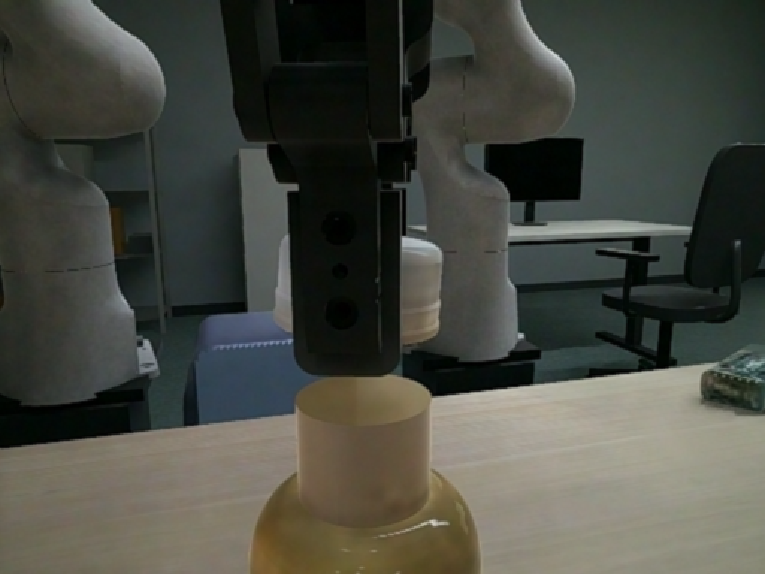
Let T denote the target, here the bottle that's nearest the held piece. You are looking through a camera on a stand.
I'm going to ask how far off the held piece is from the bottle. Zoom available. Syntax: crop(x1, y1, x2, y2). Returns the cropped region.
crop(210, 220, 520, 530)
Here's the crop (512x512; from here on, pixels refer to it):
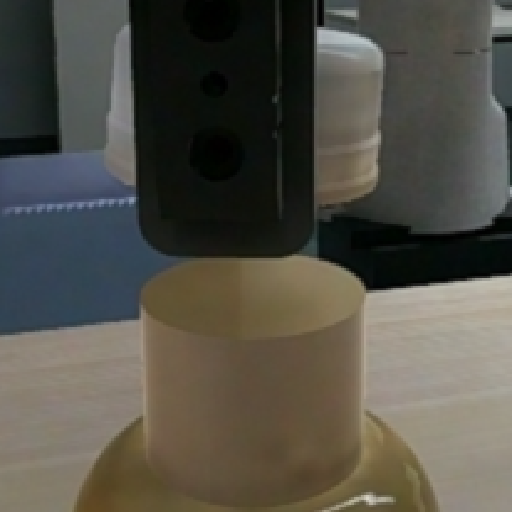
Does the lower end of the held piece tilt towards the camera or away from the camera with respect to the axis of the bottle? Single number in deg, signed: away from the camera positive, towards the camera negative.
0
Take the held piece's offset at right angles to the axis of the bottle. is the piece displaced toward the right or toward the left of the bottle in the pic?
toward the left
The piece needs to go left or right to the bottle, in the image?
Right
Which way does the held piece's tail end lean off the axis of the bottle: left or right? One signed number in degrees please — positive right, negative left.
+5
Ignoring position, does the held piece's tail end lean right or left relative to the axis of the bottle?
right
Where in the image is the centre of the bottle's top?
(253, 290)
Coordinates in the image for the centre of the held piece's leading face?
(241, 168)
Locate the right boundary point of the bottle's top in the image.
(365, 287)
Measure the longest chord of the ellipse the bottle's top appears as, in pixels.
226 px
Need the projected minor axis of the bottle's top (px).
87 px
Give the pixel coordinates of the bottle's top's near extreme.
(254, 339)
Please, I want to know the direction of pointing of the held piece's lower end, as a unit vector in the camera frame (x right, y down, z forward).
[-0.08, 0.98, 0.18]
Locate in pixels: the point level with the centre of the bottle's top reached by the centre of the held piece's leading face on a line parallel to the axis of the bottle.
(243, 293)
